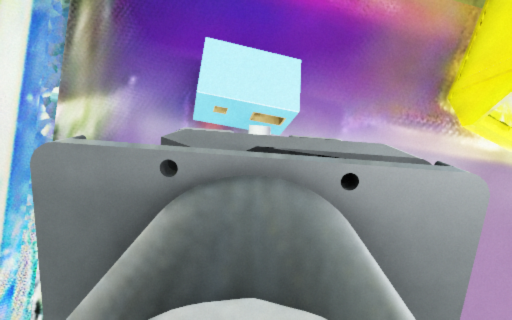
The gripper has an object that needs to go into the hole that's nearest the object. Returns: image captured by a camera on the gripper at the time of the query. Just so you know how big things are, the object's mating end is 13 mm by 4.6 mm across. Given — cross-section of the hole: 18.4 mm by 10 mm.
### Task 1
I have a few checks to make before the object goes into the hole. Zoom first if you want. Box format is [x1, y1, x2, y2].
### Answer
[210, 80, 310, 180]
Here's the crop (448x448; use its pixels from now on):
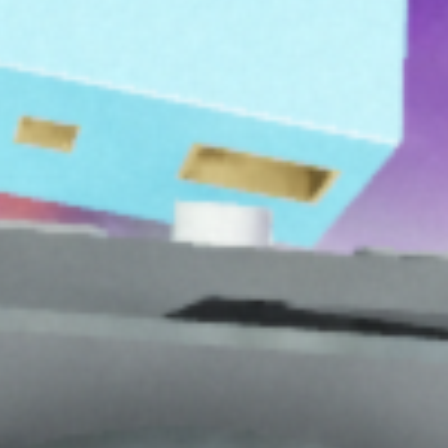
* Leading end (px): (223, 211)
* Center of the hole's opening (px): (257, 174)
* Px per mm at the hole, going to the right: 7.4
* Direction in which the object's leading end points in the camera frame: [0.07, -0.96, 0.27]
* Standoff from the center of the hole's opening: 6.9 mm
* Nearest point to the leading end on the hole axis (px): (254, 221)
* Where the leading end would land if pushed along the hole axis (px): (227, 164)
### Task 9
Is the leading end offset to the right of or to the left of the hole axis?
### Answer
Left
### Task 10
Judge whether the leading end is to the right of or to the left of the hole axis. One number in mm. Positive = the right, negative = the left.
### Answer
-4.2
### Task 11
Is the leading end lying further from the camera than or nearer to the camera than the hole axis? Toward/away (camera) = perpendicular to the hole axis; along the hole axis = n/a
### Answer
Nearer
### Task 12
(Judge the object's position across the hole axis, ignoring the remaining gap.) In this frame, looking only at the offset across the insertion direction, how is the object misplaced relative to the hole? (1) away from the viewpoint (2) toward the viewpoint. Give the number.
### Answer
2
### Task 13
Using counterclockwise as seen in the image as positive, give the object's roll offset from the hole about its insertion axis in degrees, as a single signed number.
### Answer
12
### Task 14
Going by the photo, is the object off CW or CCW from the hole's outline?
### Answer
It's off 12° CCW.
